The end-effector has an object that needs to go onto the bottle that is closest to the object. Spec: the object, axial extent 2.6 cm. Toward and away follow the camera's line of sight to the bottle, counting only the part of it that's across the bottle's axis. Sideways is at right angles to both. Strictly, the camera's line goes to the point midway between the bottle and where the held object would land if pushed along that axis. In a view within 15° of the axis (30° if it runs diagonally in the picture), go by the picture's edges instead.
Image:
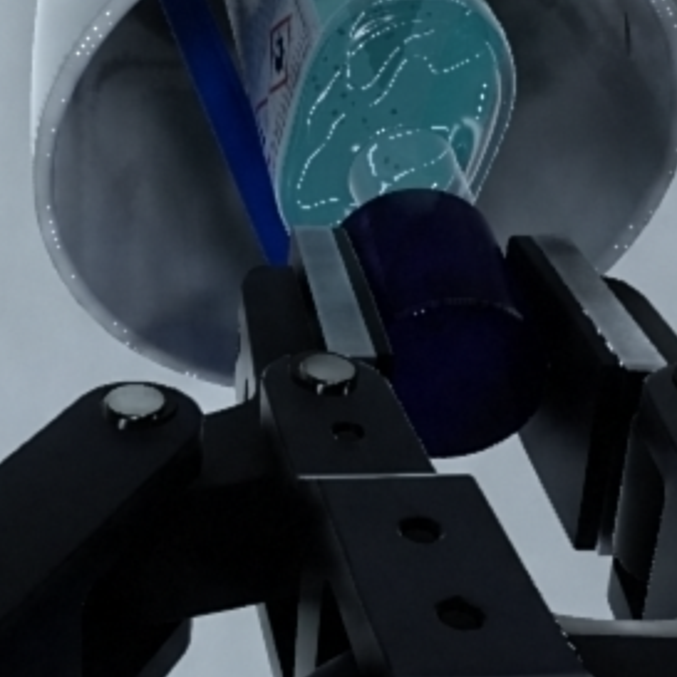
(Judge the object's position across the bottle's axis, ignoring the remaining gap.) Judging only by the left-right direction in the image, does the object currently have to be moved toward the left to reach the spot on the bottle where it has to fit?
No
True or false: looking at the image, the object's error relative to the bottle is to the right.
False
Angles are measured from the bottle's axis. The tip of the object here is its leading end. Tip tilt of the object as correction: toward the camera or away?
As correction, the tip should be tilted 9.2° toward the camera.
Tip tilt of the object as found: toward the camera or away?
As found, the tip is tilted 9.2° away from the camera.
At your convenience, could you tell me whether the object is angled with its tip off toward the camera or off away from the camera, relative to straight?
Away
